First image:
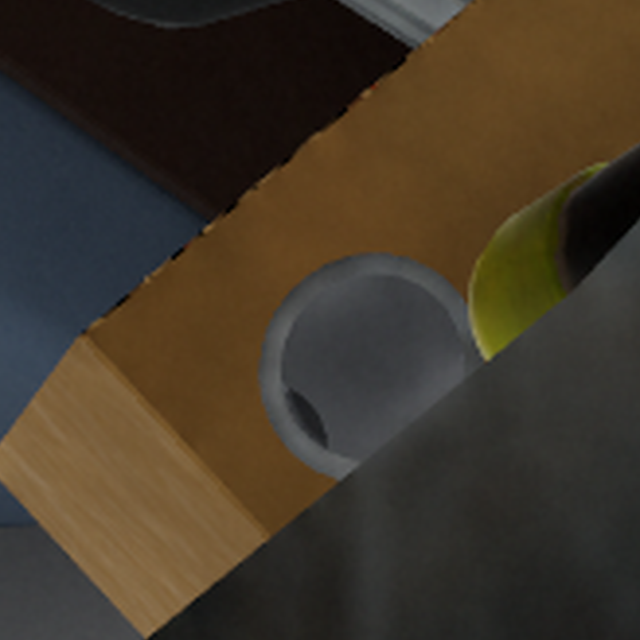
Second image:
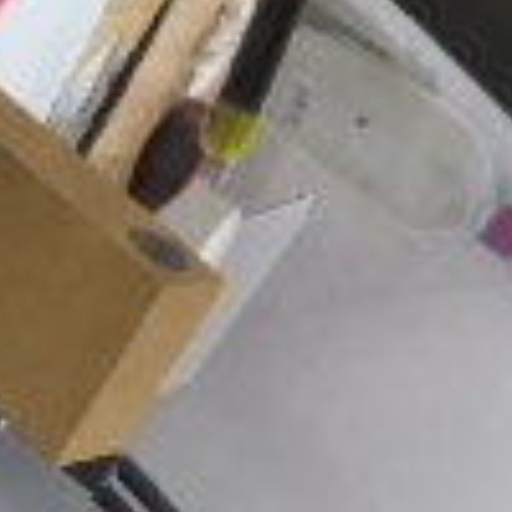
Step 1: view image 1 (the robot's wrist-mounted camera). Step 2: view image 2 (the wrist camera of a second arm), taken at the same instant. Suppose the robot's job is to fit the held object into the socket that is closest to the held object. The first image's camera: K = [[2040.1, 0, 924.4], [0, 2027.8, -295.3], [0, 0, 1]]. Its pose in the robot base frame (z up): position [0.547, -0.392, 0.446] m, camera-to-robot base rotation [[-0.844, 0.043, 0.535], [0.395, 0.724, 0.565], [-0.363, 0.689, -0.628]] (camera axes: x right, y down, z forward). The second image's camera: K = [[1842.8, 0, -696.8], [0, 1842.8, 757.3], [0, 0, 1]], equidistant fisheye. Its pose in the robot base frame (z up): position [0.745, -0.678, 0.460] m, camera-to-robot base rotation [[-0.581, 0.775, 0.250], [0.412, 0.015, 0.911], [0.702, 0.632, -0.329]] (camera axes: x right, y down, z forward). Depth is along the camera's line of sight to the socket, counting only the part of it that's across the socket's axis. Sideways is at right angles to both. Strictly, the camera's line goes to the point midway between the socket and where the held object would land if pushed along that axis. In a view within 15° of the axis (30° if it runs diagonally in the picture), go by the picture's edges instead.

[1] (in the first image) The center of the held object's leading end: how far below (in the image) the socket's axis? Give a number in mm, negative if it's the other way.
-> 1.4

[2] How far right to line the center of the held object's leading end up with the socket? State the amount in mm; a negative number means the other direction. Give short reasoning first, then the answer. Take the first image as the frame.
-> Leading end at (541, 313), socket at (374, 365)
Gap along the axis ≈ 23.6 mm
Pushed straight in, it lands at (421, 393)
Its miss has a component of 50.5 px right
Scale that way ≈ 15.57 px/mm
Offset = 50.5 / 15.57 = 3.2 mm
Answer: -3.2
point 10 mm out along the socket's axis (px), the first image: (418, 332)
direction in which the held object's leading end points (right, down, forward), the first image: [-0.58, 0.48, 0.66]
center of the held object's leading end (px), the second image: (217, 154)
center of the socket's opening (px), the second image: (158, 249)
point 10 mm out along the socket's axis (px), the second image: (181, 210)
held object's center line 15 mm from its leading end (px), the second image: (245, 88)
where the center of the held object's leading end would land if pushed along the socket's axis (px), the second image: (163, 245)

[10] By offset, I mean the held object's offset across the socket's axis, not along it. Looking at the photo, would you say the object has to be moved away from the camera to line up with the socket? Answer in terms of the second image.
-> No

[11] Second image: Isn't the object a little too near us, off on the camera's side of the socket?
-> No
